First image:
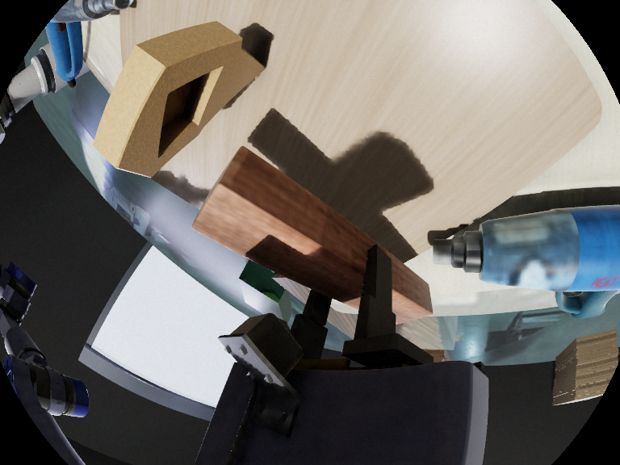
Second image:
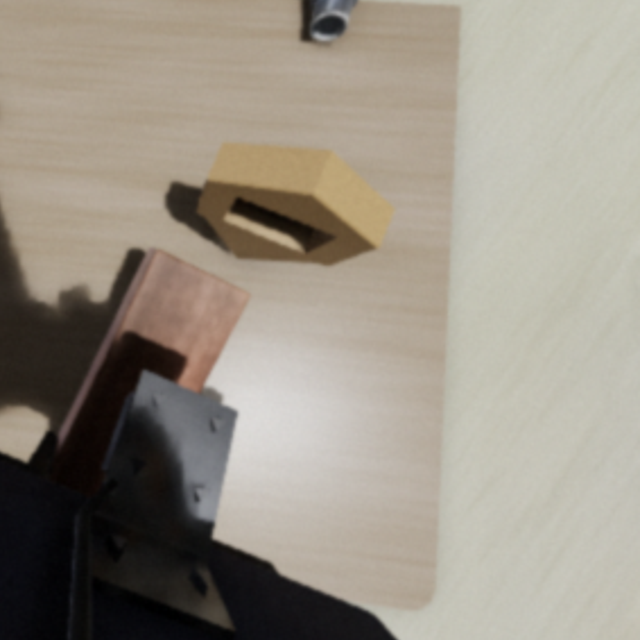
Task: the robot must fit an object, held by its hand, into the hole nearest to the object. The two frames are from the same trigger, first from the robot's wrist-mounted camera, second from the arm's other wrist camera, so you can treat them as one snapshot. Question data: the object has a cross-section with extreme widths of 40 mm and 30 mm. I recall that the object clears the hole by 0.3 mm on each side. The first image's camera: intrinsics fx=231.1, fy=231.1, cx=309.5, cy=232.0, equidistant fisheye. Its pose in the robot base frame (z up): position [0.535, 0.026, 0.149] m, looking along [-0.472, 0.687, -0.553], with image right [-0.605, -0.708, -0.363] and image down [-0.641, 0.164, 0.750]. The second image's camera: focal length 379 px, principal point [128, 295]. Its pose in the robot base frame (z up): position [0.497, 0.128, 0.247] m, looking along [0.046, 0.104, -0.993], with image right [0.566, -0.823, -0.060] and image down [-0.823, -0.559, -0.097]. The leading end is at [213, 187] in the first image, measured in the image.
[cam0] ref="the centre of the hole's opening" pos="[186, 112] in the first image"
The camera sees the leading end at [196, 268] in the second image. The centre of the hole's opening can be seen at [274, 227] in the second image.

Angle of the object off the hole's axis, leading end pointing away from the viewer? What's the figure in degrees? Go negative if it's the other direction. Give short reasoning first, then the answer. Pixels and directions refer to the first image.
Leading end at [213, 187]
50 mm back along its center line: [292, 235]
If it were straight, that would be at [289, 247]
The difference has a component of 3.9 px away from the viewer
At about 0.56 px/mm, that's 3.9 / 0.56 = 7.0 mm
Its rear end leans asin(7.0 / 50) = 8° that way, so its leading end points toward the viewer
So: -8
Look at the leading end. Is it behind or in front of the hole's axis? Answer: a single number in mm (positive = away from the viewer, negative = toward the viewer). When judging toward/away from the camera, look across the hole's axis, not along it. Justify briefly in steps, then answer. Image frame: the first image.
The first image: leading end at [213, 187], hole at [186, 112]
The second image: leading end at [196, 268], hole at [274, 227]
Let g be the gap along the axis, d the offset away from the first image's camera, and s the offset downward in the first image
s ≈ 18.1 mm
In the first image it looks 33.3 mm out along the axis: 0.92 g + 0.38 d - 0.03 s = 33.3
In the second image it looks -21.9 mm across the axis (right is positive): -0.92 d - 0.4 s = -21.9
Solving: g = 30.2 mm, d = 15.9 mm
So: 15.9
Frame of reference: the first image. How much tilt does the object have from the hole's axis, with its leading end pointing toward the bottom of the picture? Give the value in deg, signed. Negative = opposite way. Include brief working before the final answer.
Leading end at [213, 187]
50 mm back along its center line: [292, 235]
If it were straight, that would be at [289, 247]
The difference has a component of 11.1 px toward the top of the picture
At about 1.84 px/mm, that's 11.1 / 1.84 = 6.0 mm
Its rear end leans asin(6.0 / 50) = 7° that way, so its leading end points toward the bottom of the picture
So: 7
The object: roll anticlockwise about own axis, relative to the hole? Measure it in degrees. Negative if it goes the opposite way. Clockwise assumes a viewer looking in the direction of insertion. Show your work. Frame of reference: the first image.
Across its leading end, its midline runs from [201, 209] to [224, 168]
Matched to the hole, that would run from [200, 211] to [226, 165]
So it's rolled about 12° clockwise
So: -12
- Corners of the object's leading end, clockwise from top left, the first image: [242, 144], [218, 183], [190, 228], [210, 189]
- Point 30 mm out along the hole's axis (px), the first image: [236, 153]
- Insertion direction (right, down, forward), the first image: [-0.72, -0.60, -0.34]
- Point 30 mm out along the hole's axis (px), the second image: [246, 292]
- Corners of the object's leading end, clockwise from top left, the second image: [149, 245], [157, 248], [252, 294], [228, 284]
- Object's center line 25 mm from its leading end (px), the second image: [169, 322]
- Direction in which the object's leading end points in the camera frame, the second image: [0.43, -0.89, -0.12]
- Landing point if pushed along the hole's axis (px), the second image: [225, 202]
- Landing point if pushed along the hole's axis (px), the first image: [170, 150]
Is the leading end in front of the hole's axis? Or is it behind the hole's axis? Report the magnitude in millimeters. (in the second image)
8.7 mm in front
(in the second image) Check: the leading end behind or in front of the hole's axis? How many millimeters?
8.7 mm in front
